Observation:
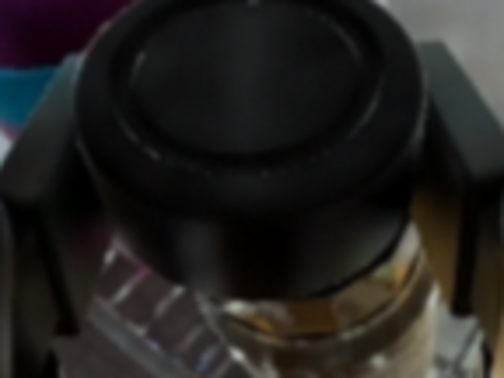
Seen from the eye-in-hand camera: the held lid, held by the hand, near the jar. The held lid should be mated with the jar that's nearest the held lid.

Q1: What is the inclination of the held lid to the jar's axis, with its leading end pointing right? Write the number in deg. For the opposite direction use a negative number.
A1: -6.6
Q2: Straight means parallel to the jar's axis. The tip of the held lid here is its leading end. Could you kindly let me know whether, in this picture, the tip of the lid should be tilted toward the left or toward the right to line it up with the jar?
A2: The tip should be tilted toward the right.
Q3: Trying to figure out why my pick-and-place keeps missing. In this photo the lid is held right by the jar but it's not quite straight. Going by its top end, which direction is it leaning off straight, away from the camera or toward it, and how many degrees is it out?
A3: Away from the camera, 2.8°
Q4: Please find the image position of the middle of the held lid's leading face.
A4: [258, 165]
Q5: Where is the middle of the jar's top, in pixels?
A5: [289, 186]
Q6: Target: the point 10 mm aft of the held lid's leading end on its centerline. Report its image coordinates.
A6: [252, 119]
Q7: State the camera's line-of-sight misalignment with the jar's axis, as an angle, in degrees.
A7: 32.2
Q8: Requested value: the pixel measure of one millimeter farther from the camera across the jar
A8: 5.6
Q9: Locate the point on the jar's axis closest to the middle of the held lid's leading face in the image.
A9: [281, 161]
